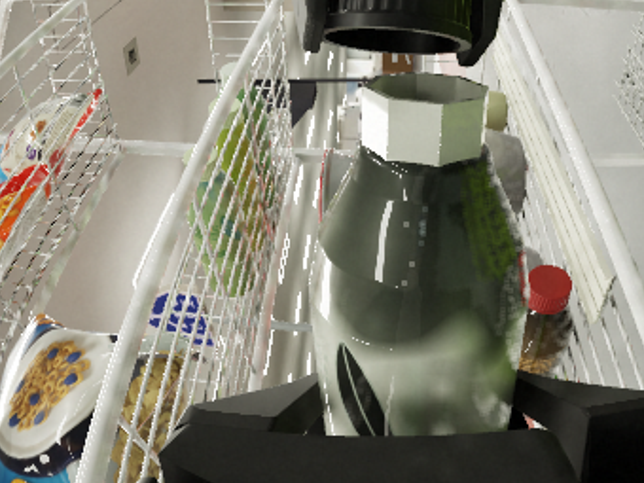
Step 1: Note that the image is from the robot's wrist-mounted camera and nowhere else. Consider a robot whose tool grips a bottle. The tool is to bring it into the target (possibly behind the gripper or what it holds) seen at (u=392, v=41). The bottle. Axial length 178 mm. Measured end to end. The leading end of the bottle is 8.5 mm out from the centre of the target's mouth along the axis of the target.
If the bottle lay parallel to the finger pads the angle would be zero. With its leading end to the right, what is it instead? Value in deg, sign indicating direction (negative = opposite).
0

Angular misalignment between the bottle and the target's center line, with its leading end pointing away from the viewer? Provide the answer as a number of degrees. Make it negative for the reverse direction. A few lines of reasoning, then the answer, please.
If it were straight, the bottle would be seen about 85° from end-on
It's seen about 105° from end-on
Its rear end leans 105 - 85 = 20° away from the viewer, so its leading end points toward the viewer
So: -20

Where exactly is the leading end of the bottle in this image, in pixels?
[427, 85]

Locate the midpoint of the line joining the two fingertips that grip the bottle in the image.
[414, 386]

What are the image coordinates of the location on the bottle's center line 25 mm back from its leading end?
[422, 194]

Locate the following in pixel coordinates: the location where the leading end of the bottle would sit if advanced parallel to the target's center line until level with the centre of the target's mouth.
[429, 45]
